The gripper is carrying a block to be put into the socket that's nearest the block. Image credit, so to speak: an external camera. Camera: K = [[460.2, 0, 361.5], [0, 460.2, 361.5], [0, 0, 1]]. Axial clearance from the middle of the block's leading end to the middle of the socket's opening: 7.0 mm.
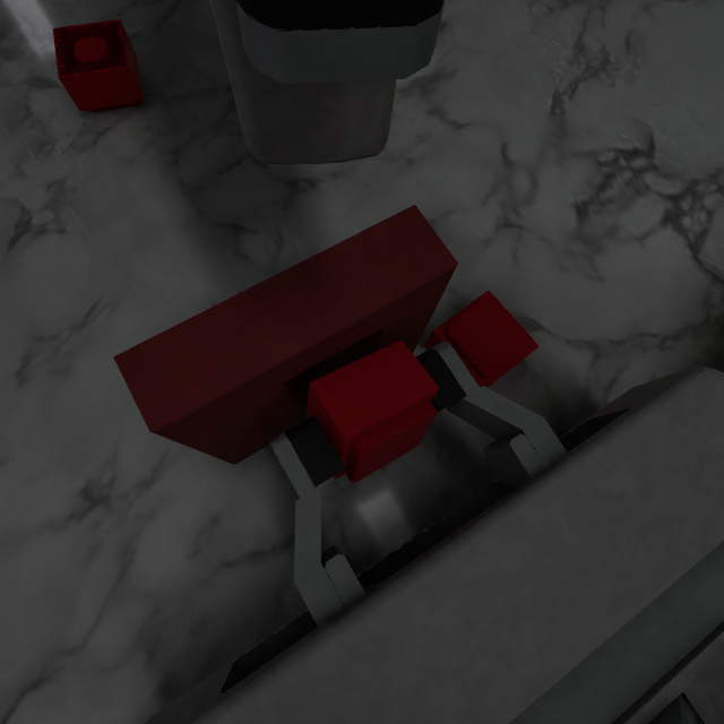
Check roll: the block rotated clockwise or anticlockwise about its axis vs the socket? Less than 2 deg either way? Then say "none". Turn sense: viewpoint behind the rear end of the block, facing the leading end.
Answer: Clockwise
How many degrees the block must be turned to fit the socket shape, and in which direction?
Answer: 12.7° counterclockwise
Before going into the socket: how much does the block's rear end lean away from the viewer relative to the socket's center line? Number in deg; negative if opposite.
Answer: -10.7
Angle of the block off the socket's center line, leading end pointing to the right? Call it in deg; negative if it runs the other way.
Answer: -2.6
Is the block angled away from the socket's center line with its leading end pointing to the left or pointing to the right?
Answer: Left
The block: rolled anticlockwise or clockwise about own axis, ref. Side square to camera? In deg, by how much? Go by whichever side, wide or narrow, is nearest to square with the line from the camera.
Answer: 22.3 deg clockwise
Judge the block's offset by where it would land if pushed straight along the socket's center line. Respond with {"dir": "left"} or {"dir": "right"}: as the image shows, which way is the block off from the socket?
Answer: {"dir": "right"}
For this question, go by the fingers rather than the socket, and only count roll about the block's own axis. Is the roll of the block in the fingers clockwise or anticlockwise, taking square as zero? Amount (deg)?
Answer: 10.0 deg clockwise
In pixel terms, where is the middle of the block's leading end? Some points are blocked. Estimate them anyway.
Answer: [351, 387]
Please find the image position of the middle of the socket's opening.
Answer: [335, 370]
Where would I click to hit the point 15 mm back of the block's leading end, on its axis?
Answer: [377, 425]
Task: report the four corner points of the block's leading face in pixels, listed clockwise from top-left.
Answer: [308, 381], [401, 338], [383, 391], [304, 430]
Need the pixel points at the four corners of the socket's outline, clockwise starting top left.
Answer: [283, 382], [383, 327], [374, 360], [294, 406]
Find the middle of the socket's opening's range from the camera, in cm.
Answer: 14.5 cm
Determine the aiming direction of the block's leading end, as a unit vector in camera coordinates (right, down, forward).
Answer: [-0.54, -0.74, 0.40]
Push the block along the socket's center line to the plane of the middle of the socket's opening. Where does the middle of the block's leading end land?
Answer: [339, 368]
